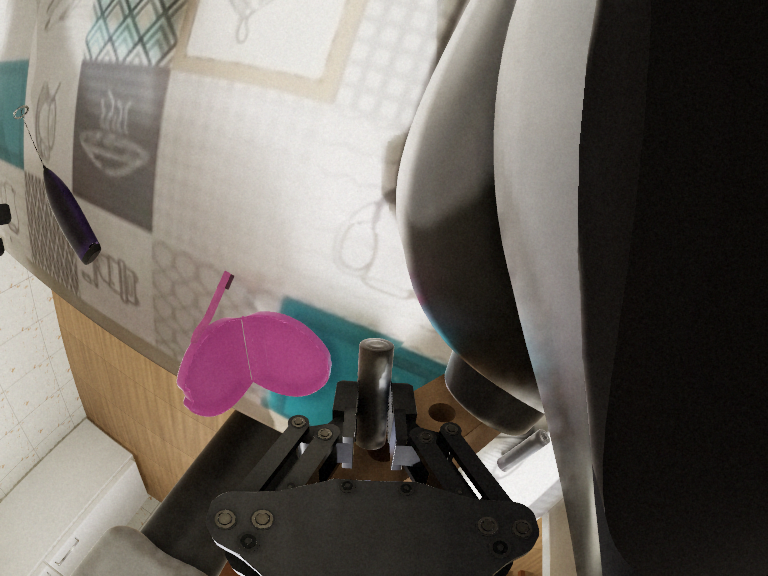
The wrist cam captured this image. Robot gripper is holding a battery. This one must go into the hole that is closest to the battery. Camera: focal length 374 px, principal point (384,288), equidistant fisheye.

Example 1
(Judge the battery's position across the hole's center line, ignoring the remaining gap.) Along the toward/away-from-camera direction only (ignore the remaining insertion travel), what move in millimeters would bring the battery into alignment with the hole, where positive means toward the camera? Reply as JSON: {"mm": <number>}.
{"mm": -2.3}
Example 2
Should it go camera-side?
No.
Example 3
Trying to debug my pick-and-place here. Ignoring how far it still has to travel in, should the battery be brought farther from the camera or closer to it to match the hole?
Farther
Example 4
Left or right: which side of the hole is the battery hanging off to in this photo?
left
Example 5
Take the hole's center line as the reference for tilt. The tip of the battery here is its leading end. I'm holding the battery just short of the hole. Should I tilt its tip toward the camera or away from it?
Away from the camera.
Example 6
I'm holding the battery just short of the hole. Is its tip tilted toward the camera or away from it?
Toward the camera.
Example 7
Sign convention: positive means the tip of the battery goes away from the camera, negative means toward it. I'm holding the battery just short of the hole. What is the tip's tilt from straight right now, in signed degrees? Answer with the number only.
-11.4
